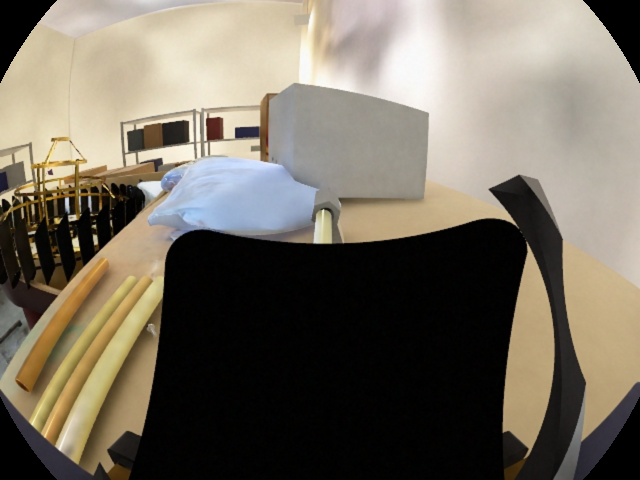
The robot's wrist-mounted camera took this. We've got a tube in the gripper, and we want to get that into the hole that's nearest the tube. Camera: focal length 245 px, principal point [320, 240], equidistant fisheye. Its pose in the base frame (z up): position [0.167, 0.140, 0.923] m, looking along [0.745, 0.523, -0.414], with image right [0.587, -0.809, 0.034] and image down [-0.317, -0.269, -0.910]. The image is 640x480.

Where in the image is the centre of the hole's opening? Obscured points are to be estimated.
[325, 215]
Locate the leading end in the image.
[323, 216]
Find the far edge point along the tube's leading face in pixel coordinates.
[323, 223]
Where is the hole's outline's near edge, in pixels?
[325, 207]
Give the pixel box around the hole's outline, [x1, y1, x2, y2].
[317, 207, 334, 223]
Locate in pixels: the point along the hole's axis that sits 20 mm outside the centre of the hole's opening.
[325, 224]
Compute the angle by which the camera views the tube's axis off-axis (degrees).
28.1 degrees
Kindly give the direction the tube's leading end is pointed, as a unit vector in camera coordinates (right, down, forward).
[0.03, -0.55, 0.83]
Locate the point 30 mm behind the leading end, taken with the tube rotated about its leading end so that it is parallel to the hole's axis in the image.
[323, 230]
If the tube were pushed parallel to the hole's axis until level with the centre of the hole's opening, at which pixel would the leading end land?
[323, 215]
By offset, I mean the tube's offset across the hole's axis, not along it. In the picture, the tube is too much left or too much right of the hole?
Too much left
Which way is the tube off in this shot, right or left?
It's off to the left.
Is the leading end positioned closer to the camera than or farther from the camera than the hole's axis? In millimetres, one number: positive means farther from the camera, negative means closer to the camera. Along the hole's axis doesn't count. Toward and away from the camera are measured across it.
+0.1
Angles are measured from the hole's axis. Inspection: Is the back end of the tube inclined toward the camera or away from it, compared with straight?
The back end is inclined 9.1° away from the camera.
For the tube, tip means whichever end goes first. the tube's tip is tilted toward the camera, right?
yes
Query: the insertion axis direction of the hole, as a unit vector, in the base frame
[0.82, 0.57, 0.00]
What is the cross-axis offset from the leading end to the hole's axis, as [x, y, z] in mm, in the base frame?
[0.9, -1.3, 0.1]
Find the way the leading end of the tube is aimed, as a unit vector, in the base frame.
[0.82, 0.56, 0.16]
